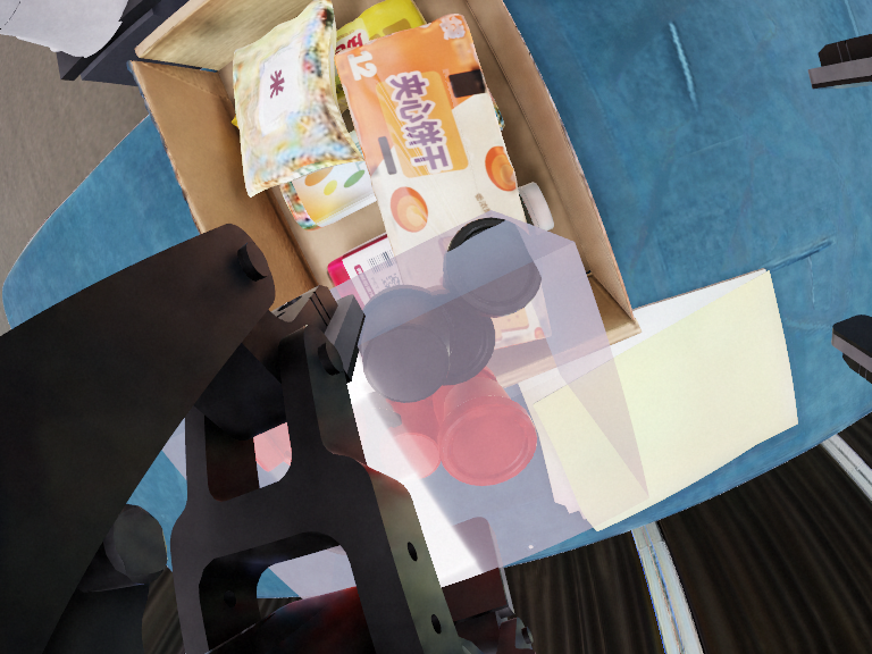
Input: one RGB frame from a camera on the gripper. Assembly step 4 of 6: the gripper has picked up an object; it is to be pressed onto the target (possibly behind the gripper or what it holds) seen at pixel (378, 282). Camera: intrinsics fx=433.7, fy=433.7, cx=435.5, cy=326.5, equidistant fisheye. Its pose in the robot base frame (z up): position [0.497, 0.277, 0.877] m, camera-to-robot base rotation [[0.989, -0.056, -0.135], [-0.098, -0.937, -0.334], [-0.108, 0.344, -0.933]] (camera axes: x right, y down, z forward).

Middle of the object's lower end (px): (411, 354)
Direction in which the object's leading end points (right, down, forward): [-0.07, -0.33, 0.94]

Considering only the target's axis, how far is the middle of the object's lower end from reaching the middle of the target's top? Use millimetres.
Hard to tell at this size: about 149 to 184 mm. A closer look would help.
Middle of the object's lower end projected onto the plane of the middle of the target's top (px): (445, 268)

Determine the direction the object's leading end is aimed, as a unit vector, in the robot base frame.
[-0.18, 0.00, -0.98]

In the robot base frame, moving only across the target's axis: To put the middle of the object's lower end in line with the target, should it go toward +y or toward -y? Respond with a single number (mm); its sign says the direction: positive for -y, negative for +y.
6.4

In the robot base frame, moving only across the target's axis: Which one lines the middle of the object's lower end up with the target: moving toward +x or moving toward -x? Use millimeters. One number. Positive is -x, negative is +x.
53.8

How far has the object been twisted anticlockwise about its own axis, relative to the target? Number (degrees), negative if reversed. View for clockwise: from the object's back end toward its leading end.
1

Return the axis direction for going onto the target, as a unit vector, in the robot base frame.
[0.00, 0.00, -1.00]

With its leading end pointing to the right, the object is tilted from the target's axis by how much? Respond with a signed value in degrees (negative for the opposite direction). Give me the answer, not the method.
-10

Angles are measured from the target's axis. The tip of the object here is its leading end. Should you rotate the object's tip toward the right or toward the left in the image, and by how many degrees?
Toward the right, 10°

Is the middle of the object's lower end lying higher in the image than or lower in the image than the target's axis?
Higher

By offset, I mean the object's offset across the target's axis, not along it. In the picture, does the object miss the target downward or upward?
It misses upward in the picture.
